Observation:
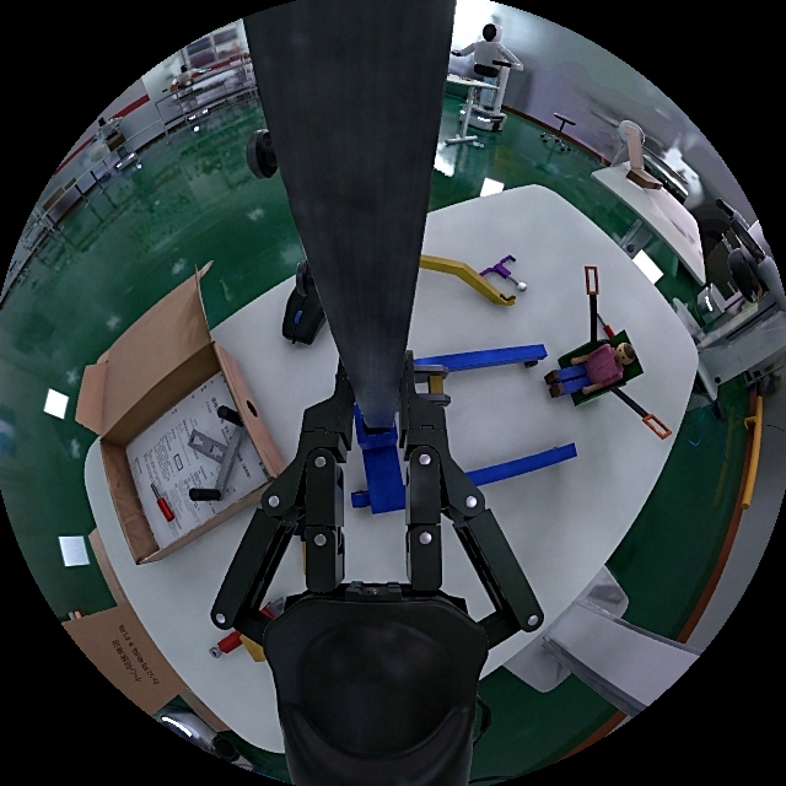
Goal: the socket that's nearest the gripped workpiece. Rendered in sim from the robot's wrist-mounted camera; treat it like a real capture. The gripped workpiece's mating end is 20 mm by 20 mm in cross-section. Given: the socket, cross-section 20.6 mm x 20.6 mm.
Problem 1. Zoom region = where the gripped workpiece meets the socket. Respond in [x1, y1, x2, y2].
[310, 340, 440, 470]
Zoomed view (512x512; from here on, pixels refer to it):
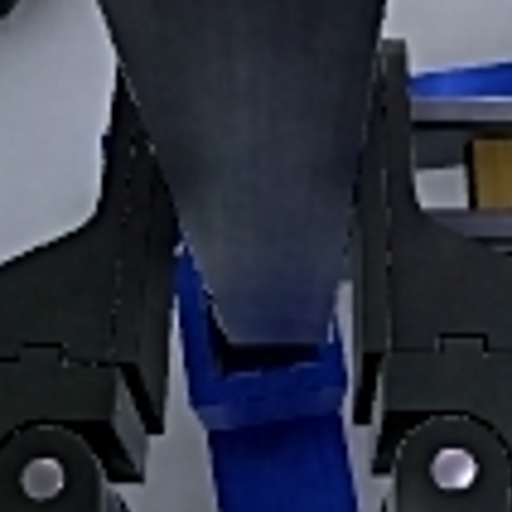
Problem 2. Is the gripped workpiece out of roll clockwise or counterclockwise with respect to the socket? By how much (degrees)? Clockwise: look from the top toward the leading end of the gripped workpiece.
Clockwise, 9.2°
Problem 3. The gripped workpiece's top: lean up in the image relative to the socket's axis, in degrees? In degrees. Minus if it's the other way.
-1.5
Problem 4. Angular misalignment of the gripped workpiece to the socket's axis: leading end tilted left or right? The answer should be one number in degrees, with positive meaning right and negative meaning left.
0.3
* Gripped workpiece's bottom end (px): (278, 293)
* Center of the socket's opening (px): (257, 319)
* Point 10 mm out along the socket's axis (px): (256, 307)
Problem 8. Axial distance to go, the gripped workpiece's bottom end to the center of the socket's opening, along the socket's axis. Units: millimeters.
Hard to tell from nearly end-on: roughly 9 to 32 mm. A side view would help.
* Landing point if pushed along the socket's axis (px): (279, 309)
